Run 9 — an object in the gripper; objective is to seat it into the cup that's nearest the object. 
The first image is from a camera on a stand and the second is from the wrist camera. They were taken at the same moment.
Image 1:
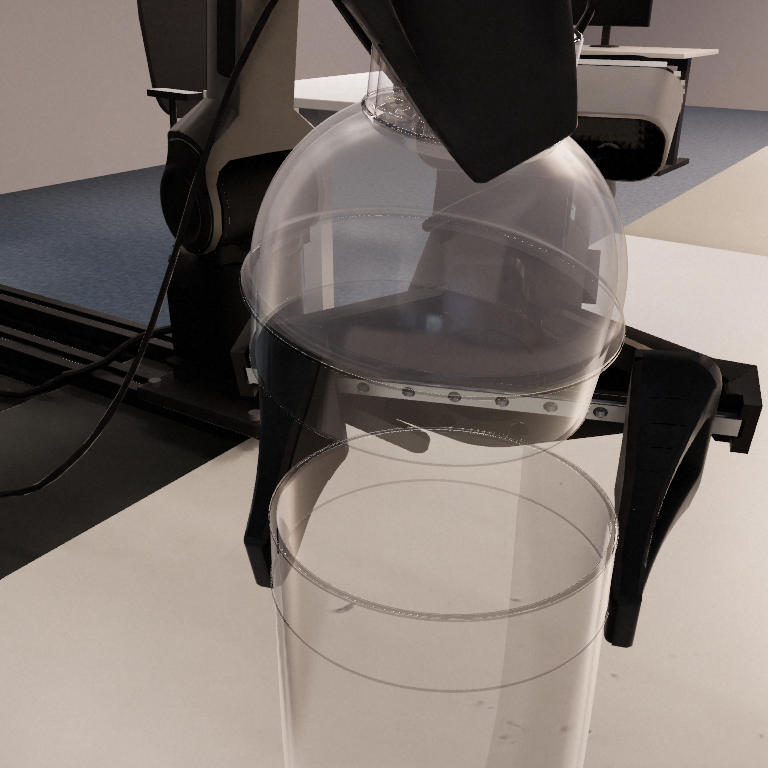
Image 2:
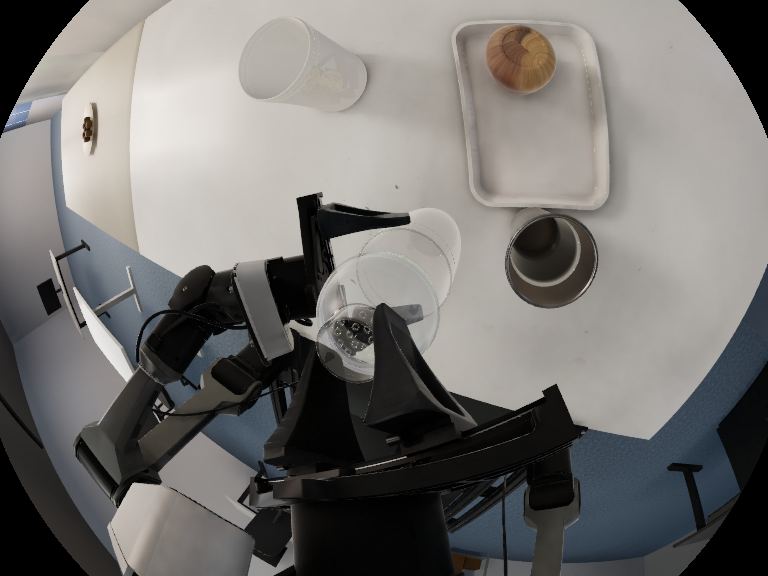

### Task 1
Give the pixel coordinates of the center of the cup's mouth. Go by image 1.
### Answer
(441, 505)
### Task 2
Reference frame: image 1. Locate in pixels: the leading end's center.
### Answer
(421, 359)
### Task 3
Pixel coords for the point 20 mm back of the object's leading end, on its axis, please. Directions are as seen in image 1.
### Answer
(434, 283)
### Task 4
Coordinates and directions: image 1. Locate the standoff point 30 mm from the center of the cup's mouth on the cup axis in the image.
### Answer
(446, 396)
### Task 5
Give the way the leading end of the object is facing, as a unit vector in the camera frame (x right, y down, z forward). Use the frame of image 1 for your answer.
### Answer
[-0.12, 0.83, 0.54]
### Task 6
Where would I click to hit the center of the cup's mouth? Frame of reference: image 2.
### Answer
(402, 276)
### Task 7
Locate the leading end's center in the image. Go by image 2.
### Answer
(384, 304)
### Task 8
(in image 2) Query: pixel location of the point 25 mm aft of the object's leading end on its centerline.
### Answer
(375, 316)
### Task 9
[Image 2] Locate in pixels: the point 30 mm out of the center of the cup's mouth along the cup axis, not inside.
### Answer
(391, 292)
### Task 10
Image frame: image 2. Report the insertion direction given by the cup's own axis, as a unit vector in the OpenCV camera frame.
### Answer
[0.33, -0.42, 0.85]
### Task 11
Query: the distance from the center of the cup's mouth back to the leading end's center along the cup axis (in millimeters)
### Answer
37.1 mm
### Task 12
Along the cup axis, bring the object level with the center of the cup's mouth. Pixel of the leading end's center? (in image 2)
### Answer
(398, 284)
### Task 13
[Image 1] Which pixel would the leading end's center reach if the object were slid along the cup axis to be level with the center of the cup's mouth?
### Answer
(417, 492)
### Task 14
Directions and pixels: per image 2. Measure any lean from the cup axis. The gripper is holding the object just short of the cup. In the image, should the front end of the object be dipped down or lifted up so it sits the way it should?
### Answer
up
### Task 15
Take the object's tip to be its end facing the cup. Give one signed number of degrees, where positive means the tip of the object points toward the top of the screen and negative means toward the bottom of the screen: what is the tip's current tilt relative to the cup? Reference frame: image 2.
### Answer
-10
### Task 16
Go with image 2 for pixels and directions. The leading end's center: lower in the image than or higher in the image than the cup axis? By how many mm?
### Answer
lower, 7.7 mm
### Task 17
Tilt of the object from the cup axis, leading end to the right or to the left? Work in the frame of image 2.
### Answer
left
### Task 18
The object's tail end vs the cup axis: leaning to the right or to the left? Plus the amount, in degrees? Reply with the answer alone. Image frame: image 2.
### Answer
right, 5 degrees
